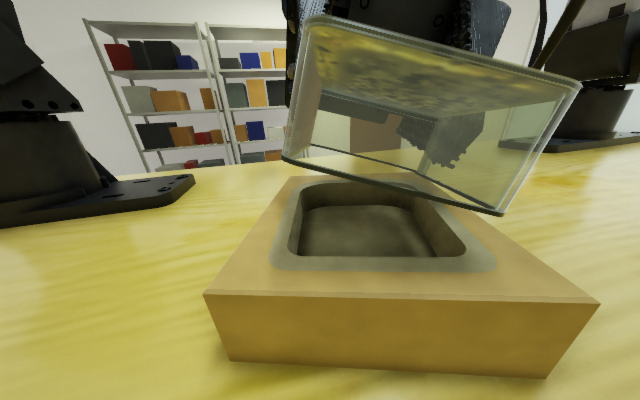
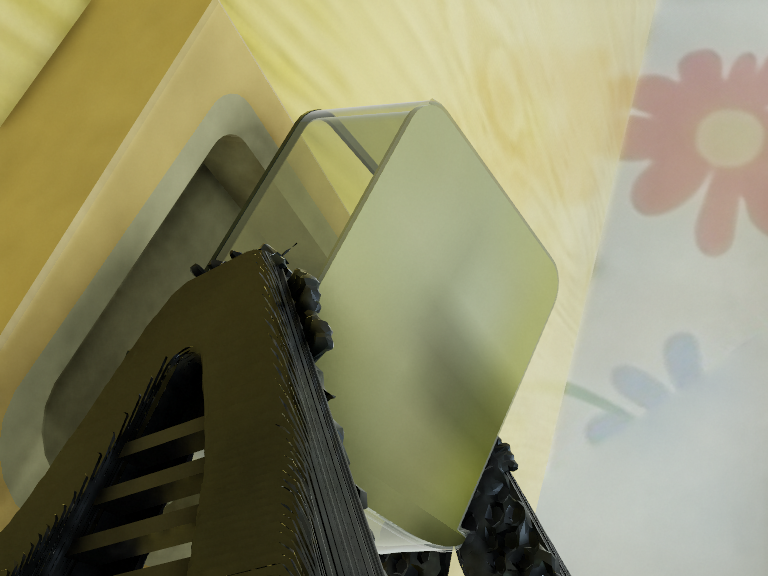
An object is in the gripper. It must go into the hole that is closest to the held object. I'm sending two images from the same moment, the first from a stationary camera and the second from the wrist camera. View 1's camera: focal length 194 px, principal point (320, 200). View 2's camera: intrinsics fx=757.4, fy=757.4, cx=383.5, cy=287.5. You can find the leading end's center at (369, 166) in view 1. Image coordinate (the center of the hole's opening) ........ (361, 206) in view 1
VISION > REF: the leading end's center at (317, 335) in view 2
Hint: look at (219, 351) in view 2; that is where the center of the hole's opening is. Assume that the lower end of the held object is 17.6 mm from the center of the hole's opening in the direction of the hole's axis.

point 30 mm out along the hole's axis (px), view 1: (363, 126)
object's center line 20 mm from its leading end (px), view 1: (390, 102)
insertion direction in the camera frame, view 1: [0.06, 0.92, 0.40]
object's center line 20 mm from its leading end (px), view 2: (408, 356)
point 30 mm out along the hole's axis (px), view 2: (372, 392)
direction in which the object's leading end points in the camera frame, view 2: [-0.72, -0.10, 0.69]
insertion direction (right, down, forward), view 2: [-0.88, -0.18, 0.44]
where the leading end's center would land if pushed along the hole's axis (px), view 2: (231, 314)
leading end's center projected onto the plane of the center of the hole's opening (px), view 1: (367, 213)
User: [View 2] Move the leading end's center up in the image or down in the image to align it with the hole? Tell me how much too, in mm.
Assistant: down, 7 mm
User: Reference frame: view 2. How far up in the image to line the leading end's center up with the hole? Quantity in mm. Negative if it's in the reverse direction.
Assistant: -7
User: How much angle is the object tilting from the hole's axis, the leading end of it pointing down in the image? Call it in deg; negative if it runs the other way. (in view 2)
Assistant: 0
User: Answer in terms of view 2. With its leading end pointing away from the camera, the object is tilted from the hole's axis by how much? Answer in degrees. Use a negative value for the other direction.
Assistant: +17
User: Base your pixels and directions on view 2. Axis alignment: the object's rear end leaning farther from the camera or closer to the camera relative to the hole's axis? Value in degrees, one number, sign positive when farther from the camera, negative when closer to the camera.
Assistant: -17
